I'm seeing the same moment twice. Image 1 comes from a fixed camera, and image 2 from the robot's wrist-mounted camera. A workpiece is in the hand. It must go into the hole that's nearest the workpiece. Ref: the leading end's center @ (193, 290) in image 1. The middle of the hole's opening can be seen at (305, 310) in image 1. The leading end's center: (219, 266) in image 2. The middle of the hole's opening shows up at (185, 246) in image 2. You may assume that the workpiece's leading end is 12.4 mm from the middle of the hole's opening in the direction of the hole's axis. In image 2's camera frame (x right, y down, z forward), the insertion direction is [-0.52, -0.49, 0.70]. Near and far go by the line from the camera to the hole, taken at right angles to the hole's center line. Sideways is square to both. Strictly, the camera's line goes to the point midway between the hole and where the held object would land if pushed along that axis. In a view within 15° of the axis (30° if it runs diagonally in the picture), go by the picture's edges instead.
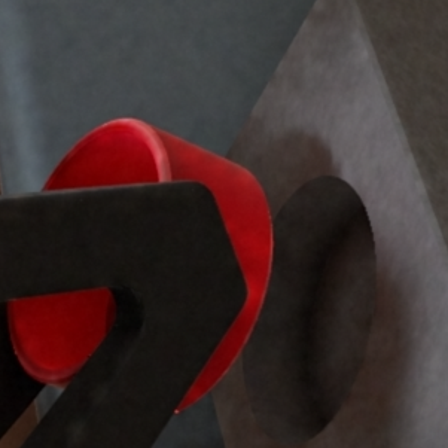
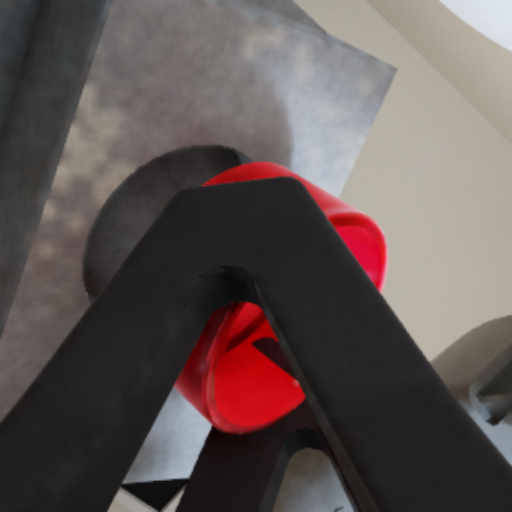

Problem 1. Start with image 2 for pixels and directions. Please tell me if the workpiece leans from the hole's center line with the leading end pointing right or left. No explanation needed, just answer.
left

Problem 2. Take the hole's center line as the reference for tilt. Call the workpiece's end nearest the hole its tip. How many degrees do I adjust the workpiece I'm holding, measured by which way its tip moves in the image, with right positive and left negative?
6.3°

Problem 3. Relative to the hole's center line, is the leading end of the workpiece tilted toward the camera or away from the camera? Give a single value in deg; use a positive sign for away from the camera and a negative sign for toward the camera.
-10.3

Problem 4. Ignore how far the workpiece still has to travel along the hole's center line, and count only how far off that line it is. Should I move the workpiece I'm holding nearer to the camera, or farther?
I should move it farther.

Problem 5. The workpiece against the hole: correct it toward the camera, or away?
away
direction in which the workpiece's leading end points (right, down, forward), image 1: [0.80, 0.29, 0.53]
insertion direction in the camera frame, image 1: [0.90, 0.15, 0.41]
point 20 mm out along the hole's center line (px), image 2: (259, 320)
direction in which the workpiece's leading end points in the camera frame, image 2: [-0.67, -0.49, 0.55]
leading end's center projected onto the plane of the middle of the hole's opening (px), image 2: (176, 223)
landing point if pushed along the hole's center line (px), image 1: (287, 307)

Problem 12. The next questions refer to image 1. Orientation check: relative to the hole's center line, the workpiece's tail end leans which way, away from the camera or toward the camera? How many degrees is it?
7.9 degrees toward

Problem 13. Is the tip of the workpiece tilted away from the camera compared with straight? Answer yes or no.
yes

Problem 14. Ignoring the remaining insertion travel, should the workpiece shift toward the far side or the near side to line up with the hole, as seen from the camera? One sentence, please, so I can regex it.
It should shift toward the near side.

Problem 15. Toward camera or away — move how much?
4.6 mm toward the camera.
